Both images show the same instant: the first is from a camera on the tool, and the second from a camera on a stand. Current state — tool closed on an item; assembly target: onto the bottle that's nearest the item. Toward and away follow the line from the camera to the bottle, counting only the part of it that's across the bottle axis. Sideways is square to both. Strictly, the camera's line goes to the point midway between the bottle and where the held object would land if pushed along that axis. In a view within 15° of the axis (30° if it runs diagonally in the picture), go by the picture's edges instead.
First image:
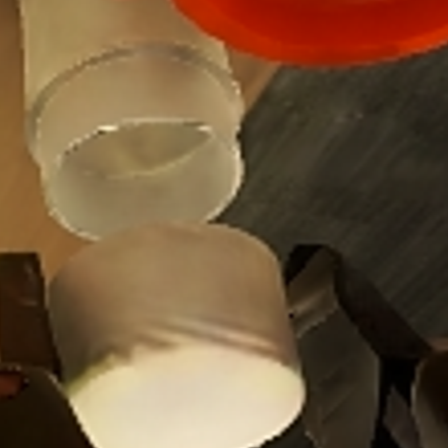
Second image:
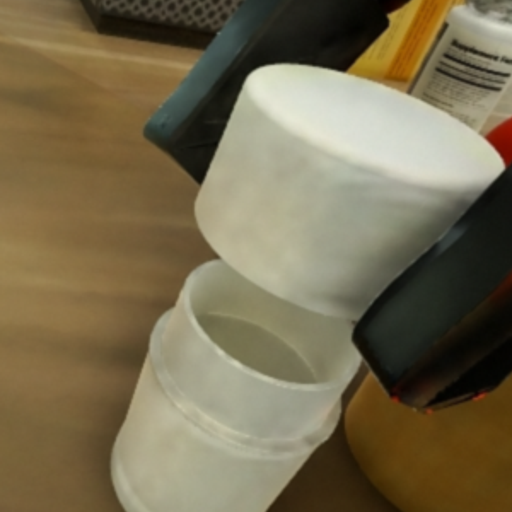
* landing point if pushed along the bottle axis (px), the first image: (147, 198)
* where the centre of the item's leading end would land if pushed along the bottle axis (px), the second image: (262, 324)
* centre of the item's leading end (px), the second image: (306, 239)
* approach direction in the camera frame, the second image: [-0.22, 0.81, 0.55]
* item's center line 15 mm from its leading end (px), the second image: (355, 146)
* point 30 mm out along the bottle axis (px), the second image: (356, 154)
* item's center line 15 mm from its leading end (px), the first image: (177, 383)
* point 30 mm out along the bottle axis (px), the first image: (170, 359)
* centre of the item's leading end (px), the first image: (162, 291)
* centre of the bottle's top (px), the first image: (143, 185)
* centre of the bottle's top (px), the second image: (272, 315)

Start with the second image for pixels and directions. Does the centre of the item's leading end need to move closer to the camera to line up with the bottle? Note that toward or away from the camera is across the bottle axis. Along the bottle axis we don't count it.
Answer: no

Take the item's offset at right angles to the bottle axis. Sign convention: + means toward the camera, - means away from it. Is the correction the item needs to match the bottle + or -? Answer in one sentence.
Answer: The correction is -.

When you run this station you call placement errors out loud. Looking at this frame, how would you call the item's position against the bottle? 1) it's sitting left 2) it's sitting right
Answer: 1

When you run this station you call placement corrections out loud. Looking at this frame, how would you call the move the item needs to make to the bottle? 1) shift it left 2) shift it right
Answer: 2
